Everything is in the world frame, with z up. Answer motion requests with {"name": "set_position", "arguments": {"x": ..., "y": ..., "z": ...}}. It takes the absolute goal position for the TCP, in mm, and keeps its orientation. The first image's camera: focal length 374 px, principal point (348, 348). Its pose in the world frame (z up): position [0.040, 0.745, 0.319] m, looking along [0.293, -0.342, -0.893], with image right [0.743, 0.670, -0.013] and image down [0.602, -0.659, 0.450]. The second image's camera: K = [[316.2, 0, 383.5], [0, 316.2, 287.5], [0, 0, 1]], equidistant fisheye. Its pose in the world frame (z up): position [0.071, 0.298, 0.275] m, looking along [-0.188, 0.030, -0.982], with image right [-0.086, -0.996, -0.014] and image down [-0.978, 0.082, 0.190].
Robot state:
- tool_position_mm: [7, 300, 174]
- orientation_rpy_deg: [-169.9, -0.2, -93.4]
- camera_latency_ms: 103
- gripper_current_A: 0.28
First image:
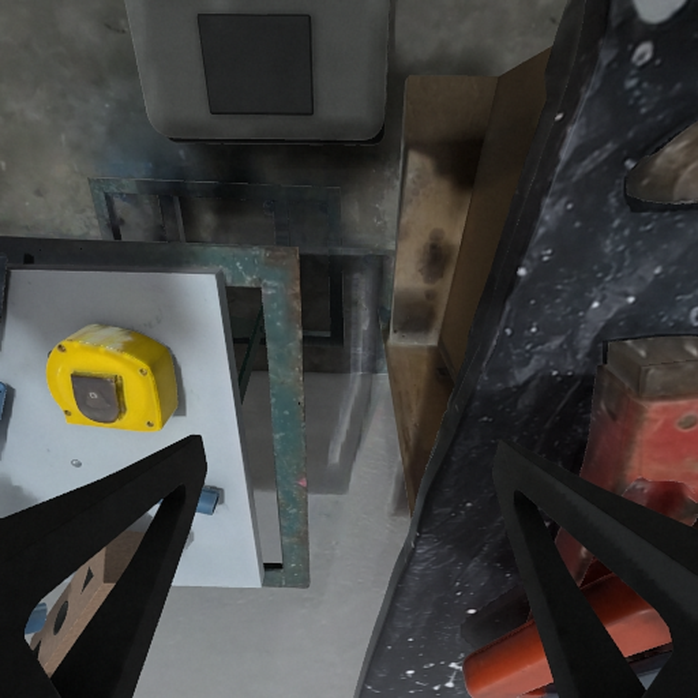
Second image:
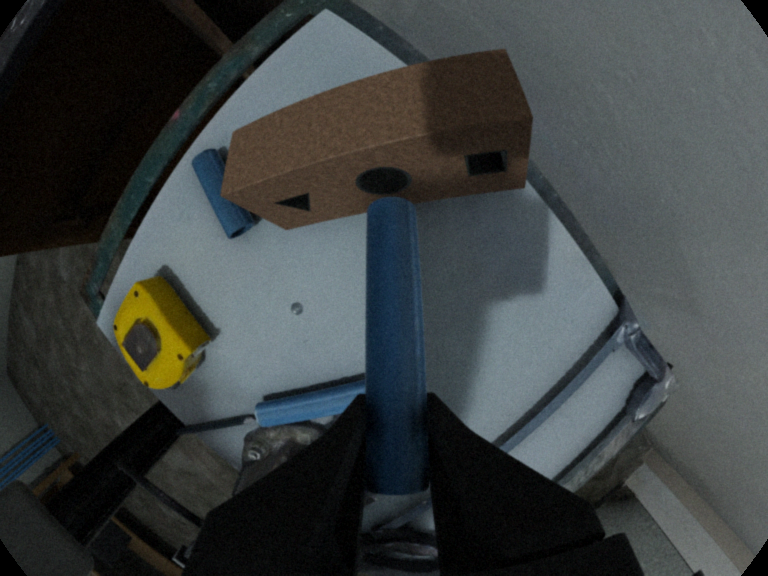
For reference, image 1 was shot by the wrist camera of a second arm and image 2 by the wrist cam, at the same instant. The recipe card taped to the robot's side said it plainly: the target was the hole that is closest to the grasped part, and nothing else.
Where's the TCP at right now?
[7, 300, 174]
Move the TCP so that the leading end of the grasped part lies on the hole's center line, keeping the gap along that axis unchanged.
{"name": "set_position", "arguments": {"x": 8, "y": 303, "z": 176}}
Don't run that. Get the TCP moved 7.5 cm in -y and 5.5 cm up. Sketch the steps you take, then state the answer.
Now at [7, 300, 174]
Move by [0, -75, 55]
x: 7 + 0 = 7
y: 300 - 75 = 225
z: 174 + 55 = 229
So: {"name": "set_position", "arguments": {"x": 7, "y": 225, "z": 229}}
